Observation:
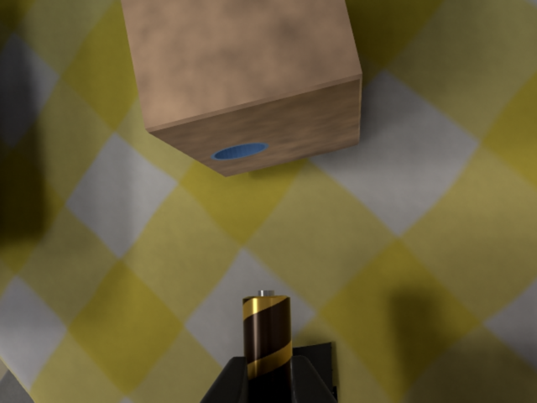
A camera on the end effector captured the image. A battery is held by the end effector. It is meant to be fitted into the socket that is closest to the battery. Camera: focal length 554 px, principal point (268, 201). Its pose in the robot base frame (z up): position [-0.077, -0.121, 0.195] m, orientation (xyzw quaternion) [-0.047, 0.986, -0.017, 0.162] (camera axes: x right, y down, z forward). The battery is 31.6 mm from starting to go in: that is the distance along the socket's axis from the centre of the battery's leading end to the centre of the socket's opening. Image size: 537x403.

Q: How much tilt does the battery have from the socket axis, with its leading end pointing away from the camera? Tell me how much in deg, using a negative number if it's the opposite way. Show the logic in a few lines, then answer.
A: Leading end at (266, 290)
20 mm back along its center line: (268, 386)
If it were straight, that would be at (285, 383)
The difference has a component of 0.6 px closer to the camera
At about 0.97 px/mm, that's 0.6 / 0.97 = 0.6 mm
Its back end leans asin(0.6 / 20) = 2° that way, so its leading end points farther from the camera
Final answer: +2
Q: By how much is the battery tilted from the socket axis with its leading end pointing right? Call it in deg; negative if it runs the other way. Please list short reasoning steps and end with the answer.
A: Leading end at (266, 290)
20 mm back along its center line: (268, 386)
If it were straight, that would be at (285, 383)
The difference has a component of 17.0 px left
At about 4.72 px/mm, that's 17.0 / 4.72 = 3.6 mm
Its back end leans asin(3.6 / 20) = 10° that way, so its leading end points right
Final answer: +10
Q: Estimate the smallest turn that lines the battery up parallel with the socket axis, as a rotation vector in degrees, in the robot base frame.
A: [-5, -2, 9]
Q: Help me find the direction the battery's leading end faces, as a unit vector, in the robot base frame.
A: [0.16, -0.98, -0.09]
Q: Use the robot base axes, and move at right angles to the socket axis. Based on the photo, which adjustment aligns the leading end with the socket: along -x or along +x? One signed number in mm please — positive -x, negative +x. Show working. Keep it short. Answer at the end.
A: Move right ≈ 0.6 mm, along [-0.89, -0.30, -0.33]
Move farther from the camera ≈ 1.8 mm, along [0.32, 0.11, -0.94]
x: 0.6 × -0.89 + 1.8 × 0.32 = 0.0 mm
Final answer: 0.0
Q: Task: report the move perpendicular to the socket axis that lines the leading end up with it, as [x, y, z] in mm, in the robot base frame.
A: [0.1, 0.0, -1.9]
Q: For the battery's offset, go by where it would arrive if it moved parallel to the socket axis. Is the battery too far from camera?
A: No
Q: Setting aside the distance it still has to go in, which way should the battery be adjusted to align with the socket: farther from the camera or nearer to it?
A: Farther
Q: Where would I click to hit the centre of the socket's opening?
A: (239, 151)
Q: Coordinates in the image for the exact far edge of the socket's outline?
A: (240, 156)
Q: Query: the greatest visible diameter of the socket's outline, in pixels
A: 52
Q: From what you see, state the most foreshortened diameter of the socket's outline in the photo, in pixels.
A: 11
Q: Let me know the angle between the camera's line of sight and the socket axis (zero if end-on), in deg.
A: 78
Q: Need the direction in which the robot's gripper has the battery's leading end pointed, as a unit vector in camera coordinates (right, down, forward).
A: [-0.03, -0.99, 0.16]
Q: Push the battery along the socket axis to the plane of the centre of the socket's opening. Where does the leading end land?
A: (237, 150)
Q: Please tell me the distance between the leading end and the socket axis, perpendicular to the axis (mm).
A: 1.9
